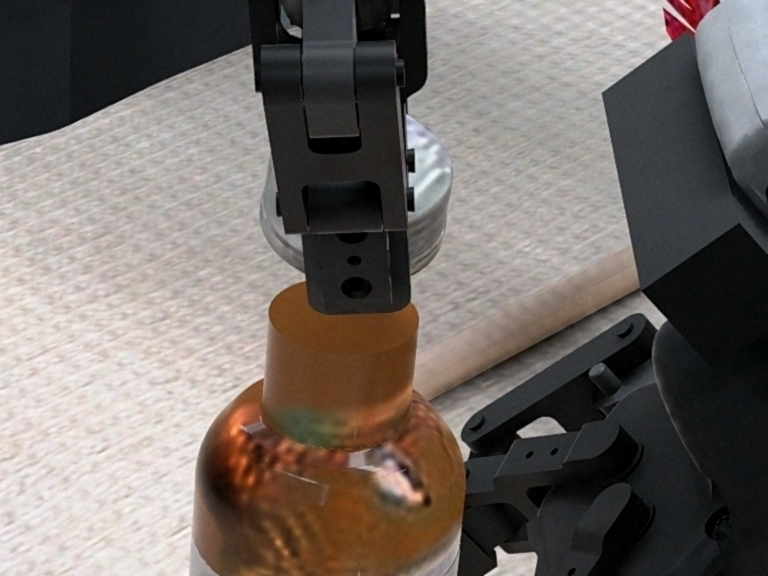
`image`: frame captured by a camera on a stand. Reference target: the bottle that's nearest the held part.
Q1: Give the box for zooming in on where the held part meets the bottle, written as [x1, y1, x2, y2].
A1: [160, 70, 460, 370]
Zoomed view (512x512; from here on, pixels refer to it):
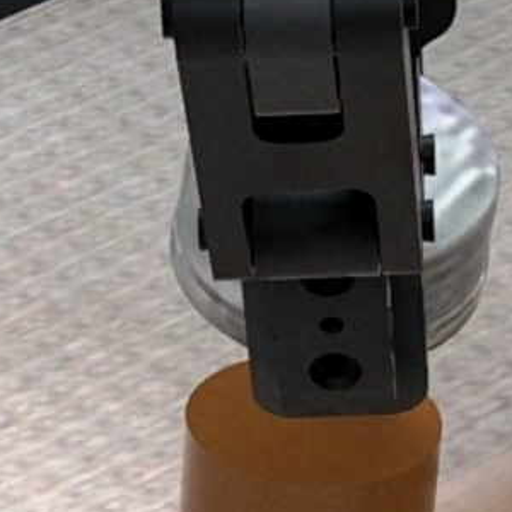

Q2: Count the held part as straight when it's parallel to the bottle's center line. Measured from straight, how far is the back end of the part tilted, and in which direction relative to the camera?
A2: 14°, toward the camera

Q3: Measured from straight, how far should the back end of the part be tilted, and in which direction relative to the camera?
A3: 14°, away from the camera

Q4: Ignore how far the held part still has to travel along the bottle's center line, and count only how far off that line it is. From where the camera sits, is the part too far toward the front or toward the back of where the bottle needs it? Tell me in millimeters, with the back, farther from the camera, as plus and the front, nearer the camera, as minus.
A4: -4.0 mm

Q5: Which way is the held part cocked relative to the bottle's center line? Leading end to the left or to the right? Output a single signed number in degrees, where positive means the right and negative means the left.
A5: -4

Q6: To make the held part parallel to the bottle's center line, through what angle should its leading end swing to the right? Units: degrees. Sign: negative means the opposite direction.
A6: 4

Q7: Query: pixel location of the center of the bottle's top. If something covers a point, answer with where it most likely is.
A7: (313, 418)

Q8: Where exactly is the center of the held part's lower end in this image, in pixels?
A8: (327, 259)

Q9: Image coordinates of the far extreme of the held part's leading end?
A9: (337, 154)

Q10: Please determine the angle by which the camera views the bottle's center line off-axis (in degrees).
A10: 59

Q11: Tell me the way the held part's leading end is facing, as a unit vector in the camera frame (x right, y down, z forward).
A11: [-0.12, 0.71, 0.70]

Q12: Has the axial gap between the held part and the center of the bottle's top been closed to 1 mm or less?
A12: no

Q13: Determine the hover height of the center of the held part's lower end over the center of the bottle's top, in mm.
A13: 26.1

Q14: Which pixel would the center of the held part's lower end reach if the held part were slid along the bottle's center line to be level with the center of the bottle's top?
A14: (315, 434)
